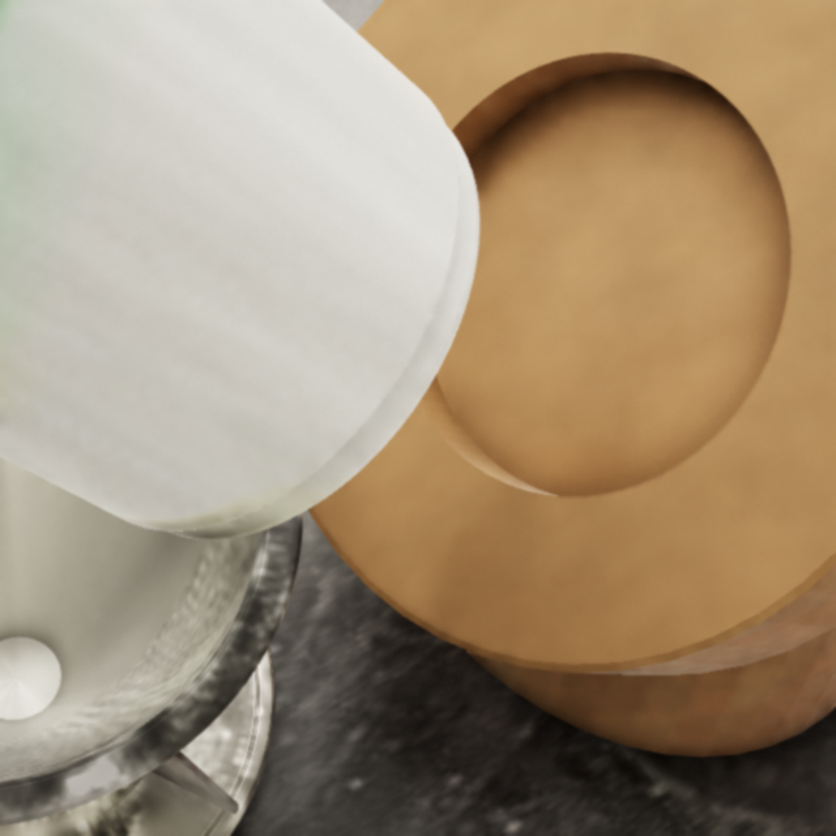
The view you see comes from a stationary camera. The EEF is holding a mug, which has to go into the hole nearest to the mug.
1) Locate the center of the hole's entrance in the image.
(581, 273)

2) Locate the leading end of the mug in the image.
(290, 317)

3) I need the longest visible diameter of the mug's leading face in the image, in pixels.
491

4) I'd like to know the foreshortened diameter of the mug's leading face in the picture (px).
295

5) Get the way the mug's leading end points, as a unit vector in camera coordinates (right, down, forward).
[0.62, 0.43, 0.66]

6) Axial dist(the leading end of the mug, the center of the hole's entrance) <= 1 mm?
no

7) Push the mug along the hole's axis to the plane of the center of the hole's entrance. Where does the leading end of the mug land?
(551, 385)

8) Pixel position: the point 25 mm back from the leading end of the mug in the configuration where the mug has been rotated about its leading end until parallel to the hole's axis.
(188, 291)

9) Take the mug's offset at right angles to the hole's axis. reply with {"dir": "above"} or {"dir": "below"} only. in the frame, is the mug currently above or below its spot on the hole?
{"dir": "below"}

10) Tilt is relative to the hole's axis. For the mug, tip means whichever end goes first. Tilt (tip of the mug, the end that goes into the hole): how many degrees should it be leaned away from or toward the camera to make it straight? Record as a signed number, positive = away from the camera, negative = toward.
16.4°

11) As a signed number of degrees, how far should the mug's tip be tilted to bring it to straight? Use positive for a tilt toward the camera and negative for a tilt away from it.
-16.4°

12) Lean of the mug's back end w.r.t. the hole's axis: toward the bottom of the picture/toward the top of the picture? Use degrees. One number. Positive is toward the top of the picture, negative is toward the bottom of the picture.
+15.1

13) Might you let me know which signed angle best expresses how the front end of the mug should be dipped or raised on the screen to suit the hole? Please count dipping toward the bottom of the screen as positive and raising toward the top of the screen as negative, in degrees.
-15.1°

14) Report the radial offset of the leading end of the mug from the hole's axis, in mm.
20.7

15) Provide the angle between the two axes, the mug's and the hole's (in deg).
22.1
